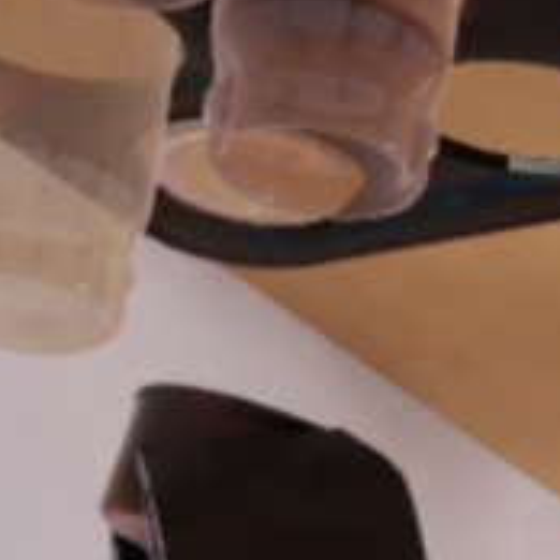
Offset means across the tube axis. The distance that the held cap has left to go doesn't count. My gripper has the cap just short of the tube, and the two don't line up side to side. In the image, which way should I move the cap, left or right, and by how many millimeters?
Right, 1.4 mm

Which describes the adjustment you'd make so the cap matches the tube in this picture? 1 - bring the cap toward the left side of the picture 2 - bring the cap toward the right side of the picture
2

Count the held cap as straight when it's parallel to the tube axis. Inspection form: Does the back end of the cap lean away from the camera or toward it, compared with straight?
The back end leans 10° away from the camera.

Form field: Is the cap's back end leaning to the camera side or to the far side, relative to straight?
The back end leans 10° to the far side.

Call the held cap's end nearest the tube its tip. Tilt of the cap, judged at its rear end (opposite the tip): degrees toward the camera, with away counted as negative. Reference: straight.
-10°

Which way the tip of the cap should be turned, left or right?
It should be turned to the left.

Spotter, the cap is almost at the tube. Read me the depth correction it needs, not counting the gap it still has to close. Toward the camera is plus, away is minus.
-4.3 mm
